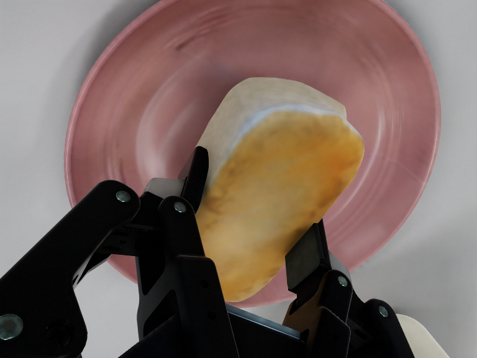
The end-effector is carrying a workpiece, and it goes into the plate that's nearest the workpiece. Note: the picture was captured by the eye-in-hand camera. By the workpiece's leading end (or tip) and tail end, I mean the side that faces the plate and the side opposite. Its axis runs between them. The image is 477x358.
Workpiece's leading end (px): [241, 174]
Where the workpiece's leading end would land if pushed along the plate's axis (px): [238, 167]
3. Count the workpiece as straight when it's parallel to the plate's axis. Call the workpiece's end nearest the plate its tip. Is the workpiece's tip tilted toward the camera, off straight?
Yes.
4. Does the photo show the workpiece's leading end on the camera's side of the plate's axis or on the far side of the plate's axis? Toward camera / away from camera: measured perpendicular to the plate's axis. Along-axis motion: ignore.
Camera's side
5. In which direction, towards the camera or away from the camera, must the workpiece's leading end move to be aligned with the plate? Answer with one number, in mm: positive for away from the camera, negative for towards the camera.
+14
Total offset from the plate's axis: 17 mm
